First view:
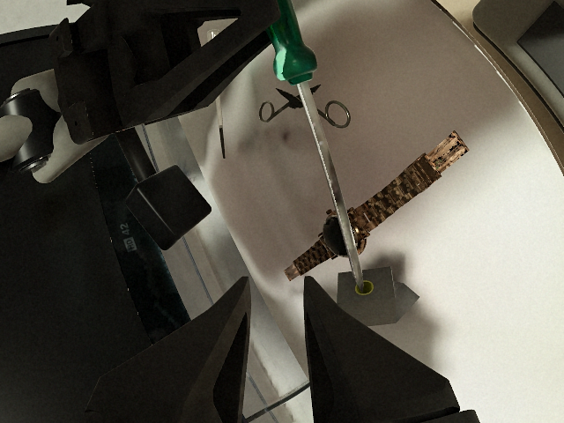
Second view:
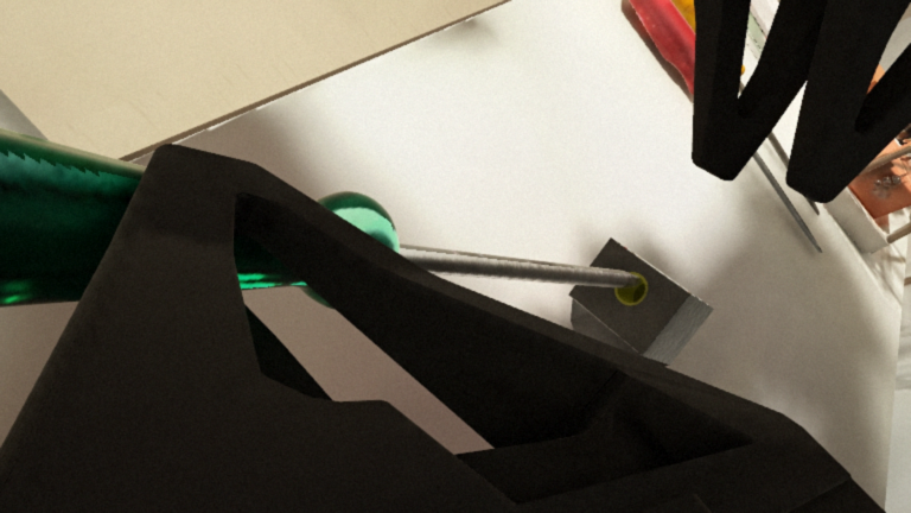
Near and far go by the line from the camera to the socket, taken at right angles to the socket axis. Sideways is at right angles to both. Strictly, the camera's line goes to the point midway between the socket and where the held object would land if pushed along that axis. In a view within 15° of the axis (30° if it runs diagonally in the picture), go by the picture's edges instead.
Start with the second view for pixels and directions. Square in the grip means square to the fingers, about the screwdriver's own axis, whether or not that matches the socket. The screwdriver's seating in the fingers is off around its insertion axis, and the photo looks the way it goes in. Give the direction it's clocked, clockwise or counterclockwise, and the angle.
counterclockwise, 19°

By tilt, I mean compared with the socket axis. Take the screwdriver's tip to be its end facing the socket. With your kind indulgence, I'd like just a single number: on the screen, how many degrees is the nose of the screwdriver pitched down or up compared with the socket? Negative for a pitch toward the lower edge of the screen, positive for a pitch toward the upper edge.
+10°

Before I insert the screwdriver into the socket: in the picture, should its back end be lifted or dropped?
Lifted

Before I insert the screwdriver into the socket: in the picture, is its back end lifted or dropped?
Dropped

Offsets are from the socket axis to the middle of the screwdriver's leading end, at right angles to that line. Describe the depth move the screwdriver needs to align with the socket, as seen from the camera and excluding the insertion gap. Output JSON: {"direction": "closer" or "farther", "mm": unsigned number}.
{"direction": "farther", "mm": 2}

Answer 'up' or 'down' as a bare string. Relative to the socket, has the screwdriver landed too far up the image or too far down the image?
up

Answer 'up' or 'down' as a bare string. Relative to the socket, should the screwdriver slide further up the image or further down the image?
down

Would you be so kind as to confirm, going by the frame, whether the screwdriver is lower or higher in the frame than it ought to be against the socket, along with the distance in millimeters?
Higher, 4 mm
